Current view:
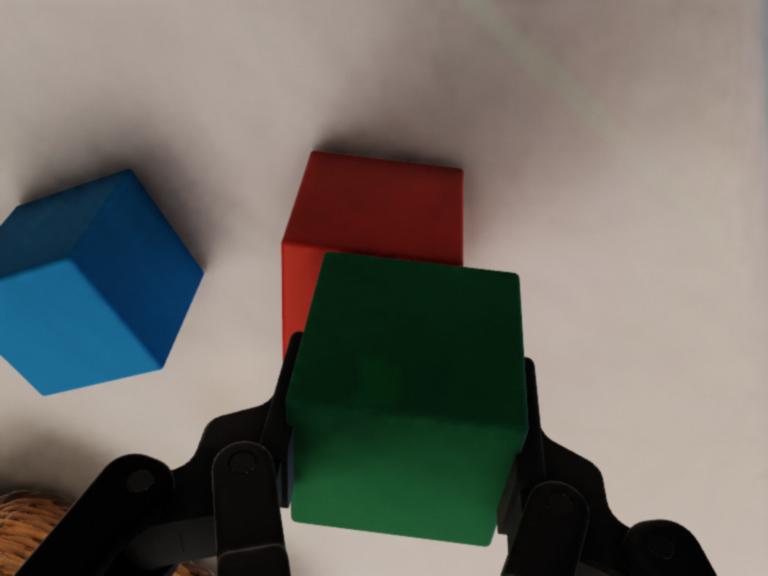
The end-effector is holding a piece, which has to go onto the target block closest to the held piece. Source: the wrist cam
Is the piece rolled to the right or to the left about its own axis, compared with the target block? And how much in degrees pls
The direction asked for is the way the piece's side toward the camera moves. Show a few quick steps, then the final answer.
Across its leading end, its midline runs from [324, 316] to [503, 337]
Matched to the target block, that would run from [324, 314] to [503, 338]
So it's rolled about 1° to the left
Answer: left, 1°
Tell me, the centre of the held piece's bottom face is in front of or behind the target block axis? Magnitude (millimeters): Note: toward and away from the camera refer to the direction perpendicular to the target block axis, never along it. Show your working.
Leading end at [413, 326], target block at [365, 319]
Gap along the axis ≈ 6.3 mm
Pushed straight on, it lands at [414, 311]
Its miss has a component of 14.3 px toward the viewer
Scale that way ≈ 2.53 px/mm
Offset = 14.3 / 2.53 = 5.7 mm
Answer: in front, 5.7 mm
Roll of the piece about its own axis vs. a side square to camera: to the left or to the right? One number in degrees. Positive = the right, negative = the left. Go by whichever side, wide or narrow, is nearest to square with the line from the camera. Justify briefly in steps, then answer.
Across its leading end, its midline runs from [324, 316] to [503, 337]
Square to the camera, that would run from [324, 317] to [503, 336]
So it's rolled about 1° to the right
Answer: +1
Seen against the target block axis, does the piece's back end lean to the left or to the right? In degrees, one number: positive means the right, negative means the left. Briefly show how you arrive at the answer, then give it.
Leading end at [413, 326]
30 mm back along its center line: [404, 412]
If it were straight, that would be at [406, 411]
The difference has a component of 1.7 px to the left
At about 4.07 px/mm, that's 1.7 / 4.07 = 0.4 mm
Its back end leans asin(0.4 / 30) = 1° that way, so its leading end points to the right
Answer: -1
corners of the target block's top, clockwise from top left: [279, 241], [464, 264], [438, 386], [281, 366]
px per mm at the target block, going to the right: 3.5
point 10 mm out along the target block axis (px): [361, 344]
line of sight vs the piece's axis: 45°
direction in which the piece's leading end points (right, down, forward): [0.10, -0.66, 0.74]
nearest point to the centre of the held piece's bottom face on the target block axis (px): [363, 335]
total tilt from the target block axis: 1°
